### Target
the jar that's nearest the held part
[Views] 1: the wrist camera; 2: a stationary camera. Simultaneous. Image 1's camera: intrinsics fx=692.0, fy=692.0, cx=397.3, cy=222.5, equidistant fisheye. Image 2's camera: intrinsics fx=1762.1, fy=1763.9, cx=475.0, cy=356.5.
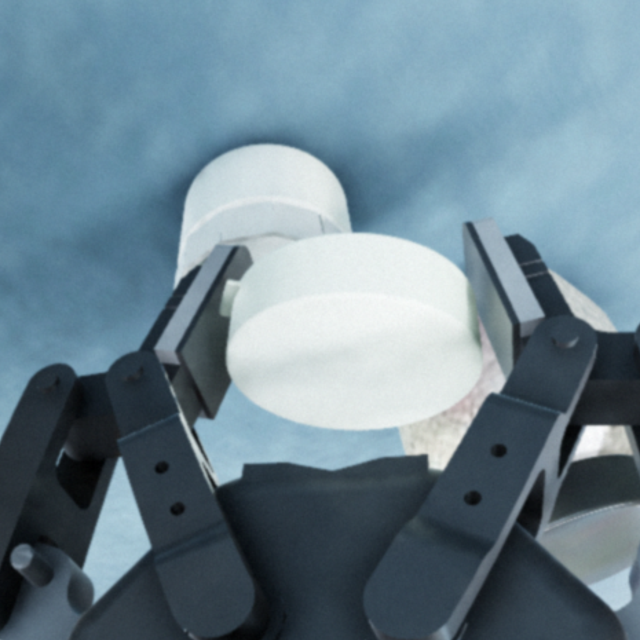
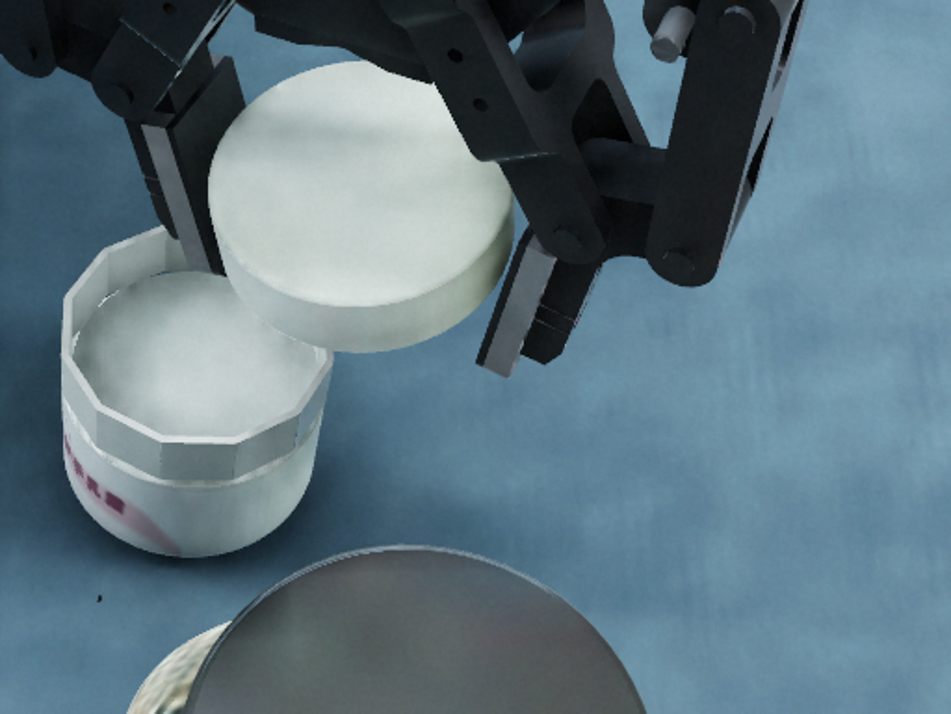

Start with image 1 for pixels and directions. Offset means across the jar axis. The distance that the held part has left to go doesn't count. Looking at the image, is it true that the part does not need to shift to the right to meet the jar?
Yes
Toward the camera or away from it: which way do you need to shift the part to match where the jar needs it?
Away
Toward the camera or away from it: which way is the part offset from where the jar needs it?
Toward
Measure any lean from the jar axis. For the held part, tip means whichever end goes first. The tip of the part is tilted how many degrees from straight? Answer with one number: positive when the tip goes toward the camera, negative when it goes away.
+9°
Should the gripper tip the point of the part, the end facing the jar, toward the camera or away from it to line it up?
Away from it
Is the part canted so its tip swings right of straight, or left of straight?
Right
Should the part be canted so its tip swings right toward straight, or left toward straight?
Left
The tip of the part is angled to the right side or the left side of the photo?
It is angled to the right side.
